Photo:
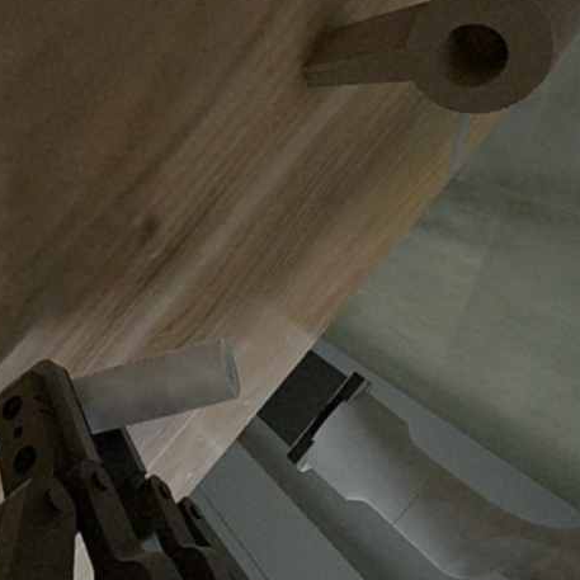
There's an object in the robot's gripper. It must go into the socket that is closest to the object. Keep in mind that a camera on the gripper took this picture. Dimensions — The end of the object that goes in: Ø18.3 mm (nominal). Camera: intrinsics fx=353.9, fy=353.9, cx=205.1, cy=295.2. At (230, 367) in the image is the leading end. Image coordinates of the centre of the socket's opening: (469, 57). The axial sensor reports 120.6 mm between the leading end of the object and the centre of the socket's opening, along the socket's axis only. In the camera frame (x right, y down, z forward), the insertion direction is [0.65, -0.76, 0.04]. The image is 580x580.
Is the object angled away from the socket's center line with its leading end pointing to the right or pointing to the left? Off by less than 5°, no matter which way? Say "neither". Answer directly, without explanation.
right
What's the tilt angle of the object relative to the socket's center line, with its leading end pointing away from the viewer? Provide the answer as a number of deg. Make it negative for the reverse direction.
-11
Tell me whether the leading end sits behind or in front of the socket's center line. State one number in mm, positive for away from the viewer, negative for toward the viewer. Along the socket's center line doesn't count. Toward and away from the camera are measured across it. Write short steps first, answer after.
Leading end at (230, 367), socket at (469, 57)
Gap along the axis ≈ 120.6 mm
Pushed straight in, it lands at (484, 63)
Its miss has a component of 2.9 px toward the viewer
Scale that way ≈ 3.34 px/mm
Offset = 2.9 / 3.34 = 0.9 mm
Answer: -0.9
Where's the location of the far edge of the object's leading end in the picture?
(235, 364)
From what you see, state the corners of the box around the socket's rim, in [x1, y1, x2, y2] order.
[436, 24, 508, 87]
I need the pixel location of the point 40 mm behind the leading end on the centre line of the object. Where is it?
(110, 398)
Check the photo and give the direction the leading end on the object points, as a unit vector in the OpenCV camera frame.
[0.93, -0.29, -0.21]
